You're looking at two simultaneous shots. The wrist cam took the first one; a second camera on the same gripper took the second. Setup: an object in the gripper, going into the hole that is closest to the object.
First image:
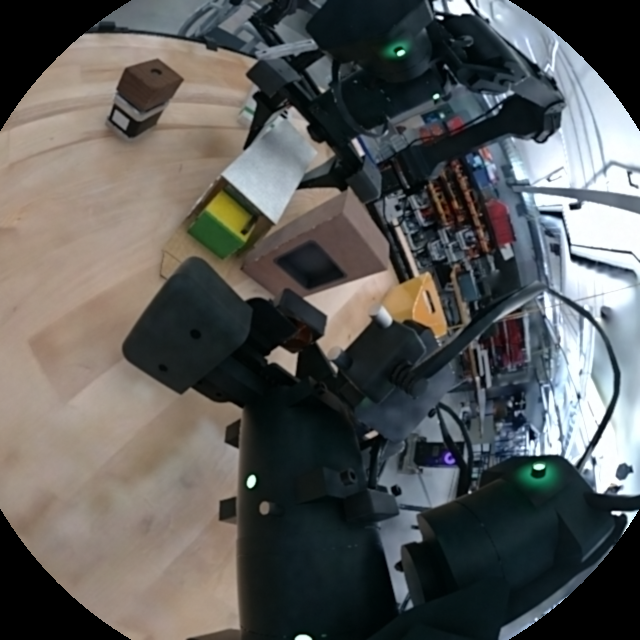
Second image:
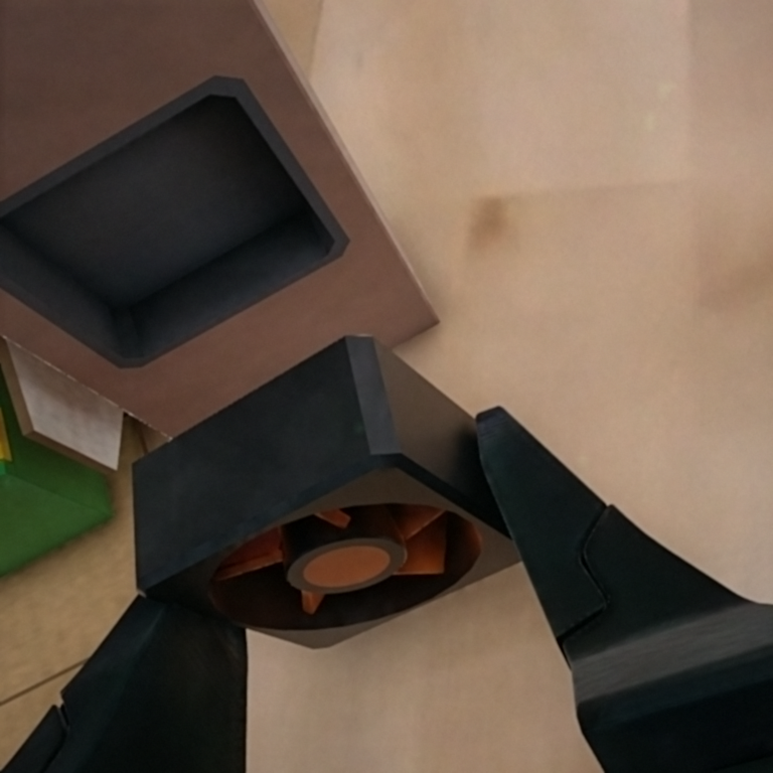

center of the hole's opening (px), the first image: (309, 268)
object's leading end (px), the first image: (293, 314)
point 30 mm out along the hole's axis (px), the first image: (301, 296)
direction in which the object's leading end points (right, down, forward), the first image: [0.16, -0.73, 0.67]
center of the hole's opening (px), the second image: (172, 245)
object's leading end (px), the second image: (325, 451)
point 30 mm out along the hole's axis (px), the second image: (226, 400)
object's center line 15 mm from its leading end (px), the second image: (342, 541)
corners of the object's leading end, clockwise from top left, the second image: (118, 463), (359, 319), (508, 441), (301, 545)
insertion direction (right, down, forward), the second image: [-0.37, -0.80, 0.46]
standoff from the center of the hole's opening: 38 mm
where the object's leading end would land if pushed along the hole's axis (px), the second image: (249, 263)
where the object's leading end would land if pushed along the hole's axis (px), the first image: (304, 277)

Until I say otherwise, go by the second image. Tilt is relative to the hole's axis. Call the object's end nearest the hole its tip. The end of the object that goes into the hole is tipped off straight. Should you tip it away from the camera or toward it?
toward

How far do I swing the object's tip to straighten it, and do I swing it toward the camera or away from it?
7°, toward the camera

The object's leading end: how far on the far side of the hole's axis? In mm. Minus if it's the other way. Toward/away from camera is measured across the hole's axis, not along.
+11

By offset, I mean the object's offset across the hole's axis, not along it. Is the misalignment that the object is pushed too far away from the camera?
Yes

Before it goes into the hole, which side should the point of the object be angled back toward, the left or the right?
It should be angled back toward the left.

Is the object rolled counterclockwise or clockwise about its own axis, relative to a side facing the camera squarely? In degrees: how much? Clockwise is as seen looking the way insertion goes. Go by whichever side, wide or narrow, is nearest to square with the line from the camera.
31° counterclockwise

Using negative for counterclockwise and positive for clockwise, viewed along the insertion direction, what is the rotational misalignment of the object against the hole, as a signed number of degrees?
-13°

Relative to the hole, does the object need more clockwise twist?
Yes.

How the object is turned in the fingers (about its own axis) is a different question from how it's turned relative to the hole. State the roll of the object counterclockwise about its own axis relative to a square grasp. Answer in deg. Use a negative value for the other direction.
+10

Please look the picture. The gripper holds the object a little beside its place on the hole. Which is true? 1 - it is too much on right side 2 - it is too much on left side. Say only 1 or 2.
1

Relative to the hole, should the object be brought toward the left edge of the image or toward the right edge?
It should be brought toward the left edge.
